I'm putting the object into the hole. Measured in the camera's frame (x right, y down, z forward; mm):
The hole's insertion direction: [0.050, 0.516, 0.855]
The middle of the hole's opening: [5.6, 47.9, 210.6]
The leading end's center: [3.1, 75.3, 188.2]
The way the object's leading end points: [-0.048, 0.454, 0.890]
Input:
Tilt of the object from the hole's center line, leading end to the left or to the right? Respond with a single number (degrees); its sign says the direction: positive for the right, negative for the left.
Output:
-6

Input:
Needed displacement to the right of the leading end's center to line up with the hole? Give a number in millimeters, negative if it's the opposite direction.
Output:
2.3

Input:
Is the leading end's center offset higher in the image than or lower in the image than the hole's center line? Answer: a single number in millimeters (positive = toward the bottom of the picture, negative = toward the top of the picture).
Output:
35.1

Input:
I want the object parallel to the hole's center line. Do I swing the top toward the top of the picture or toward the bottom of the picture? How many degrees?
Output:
Up, 4°
